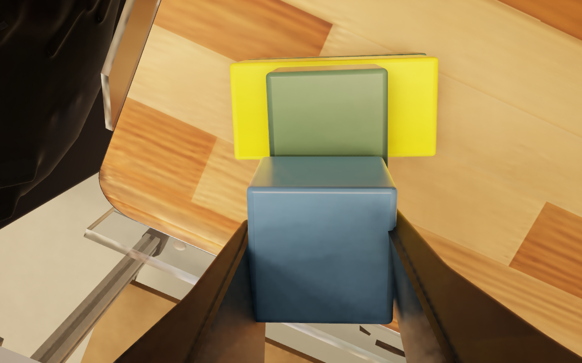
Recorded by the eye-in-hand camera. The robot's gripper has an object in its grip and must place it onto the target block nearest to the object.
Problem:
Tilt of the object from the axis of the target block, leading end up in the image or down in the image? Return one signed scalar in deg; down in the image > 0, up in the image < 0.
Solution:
-1
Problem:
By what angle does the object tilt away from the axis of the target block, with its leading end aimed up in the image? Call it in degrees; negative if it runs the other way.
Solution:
1
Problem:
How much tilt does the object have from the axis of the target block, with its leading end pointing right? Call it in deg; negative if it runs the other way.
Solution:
-1
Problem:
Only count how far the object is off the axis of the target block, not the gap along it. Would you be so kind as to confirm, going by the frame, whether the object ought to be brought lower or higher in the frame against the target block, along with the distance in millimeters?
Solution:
Higher, 20.1 mm
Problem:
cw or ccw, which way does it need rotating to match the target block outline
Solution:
ccw
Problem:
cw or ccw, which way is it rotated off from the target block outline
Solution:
cw
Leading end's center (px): (321, 213)
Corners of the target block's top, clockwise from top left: (264, 72), (388, 67), (388, 188), (270, 190)
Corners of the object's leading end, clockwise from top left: (261, 155), (383, 155), (379, 268), (263, 267)
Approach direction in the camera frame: [0.06, -0.24, 0.97]
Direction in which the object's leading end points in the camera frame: [0.05, -0.26, 0.96]
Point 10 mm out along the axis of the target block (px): (327, 138)
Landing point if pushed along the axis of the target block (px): (321, 210)
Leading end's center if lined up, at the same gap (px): (327, 133)
